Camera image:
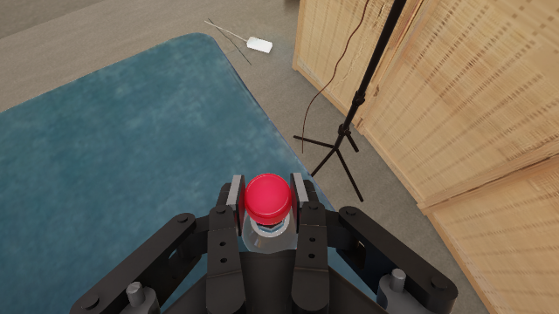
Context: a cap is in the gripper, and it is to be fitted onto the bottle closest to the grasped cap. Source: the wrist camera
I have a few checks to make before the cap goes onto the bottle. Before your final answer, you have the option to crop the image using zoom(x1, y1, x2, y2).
zoom(200, 150, 300, 250)
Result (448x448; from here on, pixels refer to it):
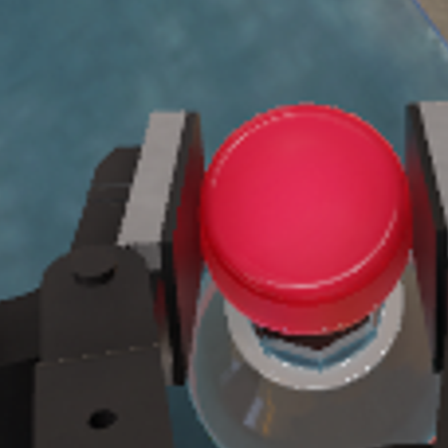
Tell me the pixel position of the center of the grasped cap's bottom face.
[307, 230]
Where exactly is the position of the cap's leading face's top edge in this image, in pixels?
[309, 133]
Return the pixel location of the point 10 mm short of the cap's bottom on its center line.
[305, 212]
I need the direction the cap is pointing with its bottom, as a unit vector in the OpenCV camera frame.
[-0.02, 0.42, 0.91]
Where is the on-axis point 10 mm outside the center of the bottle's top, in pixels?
[308, 266]
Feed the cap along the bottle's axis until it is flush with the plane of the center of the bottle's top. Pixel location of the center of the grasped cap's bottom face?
[311, 257]
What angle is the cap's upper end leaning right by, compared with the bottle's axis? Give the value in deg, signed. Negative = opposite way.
1.0
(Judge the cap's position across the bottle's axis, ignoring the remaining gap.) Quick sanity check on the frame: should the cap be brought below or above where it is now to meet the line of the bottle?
Below
